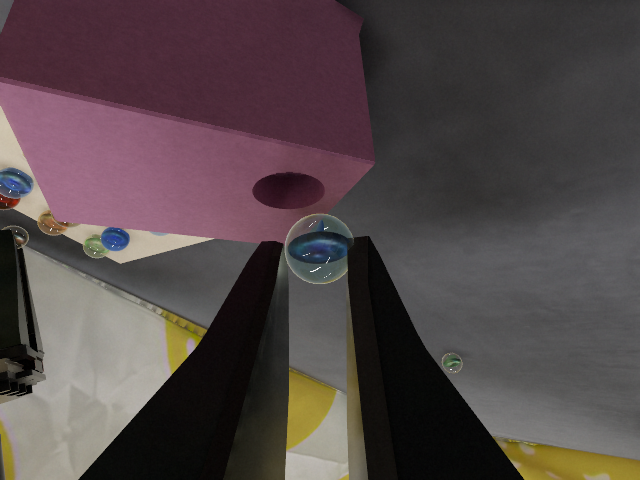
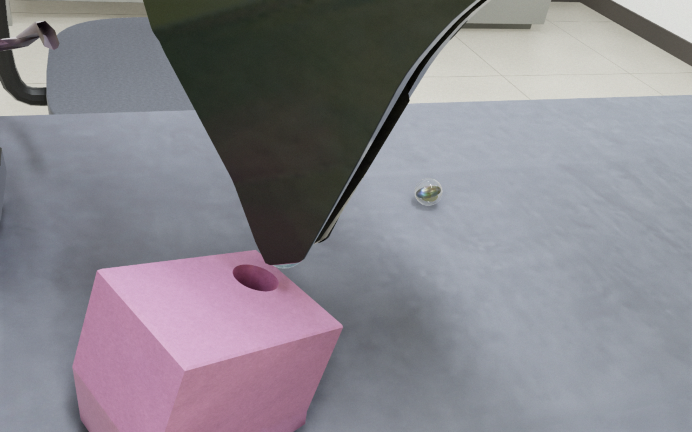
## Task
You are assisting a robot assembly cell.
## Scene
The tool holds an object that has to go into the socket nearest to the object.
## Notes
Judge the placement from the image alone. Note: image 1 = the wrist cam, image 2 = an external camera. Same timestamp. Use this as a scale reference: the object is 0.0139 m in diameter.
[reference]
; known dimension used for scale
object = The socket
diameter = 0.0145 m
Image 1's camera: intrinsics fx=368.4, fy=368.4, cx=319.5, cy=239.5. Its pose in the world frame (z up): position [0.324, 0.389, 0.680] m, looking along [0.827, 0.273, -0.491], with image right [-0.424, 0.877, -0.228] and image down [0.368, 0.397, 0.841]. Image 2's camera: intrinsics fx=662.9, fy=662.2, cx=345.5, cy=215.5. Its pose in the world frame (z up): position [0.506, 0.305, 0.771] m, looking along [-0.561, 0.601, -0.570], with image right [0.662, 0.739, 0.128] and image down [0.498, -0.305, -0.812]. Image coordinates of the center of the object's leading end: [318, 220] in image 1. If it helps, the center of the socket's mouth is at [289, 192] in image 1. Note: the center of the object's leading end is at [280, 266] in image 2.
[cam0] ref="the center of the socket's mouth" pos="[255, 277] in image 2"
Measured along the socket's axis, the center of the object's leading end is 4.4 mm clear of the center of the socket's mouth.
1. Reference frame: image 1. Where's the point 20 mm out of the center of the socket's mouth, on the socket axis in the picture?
[291, 289]
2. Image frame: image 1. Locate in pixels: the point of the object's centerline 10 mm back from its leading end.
[320, 262]
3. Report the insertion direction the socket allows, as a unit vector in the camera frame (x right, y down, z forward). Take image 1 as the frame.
[-0.05, -0.92, 0.38]
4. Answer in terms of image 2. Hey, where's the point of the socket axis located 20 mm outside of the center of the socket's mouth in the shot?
[276, 220]
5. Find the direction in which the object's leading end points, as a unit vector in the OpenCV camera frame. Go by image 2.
[-0.20, 0.93, 0.32]
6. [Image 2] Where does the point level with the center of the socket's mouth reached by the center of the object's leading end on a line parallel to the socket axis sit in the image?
[276, 277]
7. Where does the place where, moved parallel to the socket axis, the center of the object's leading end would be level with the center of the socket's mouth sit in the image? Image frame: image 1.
[317, 201]
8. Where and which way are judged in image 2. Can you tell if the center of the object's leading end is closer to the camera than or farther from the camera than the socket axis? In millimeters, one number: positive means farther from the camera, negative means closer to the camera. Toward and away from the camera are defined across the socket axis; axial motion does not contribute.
4
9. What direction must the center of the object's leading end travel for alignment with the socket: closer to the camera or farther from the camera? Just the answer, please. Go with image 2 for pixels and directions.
Closer
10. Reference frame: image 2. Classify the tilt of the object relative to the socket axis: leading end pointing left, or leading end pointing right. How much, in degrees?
Right, 9 degrees
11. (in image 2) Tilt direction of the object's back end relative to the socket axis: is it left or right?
Left
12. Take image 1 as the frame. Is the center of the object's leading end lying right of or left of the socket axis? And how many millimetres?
Right, 6 mm
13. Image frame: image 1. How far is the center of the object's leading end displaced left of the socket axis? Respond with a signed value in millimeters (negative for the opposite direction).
-6
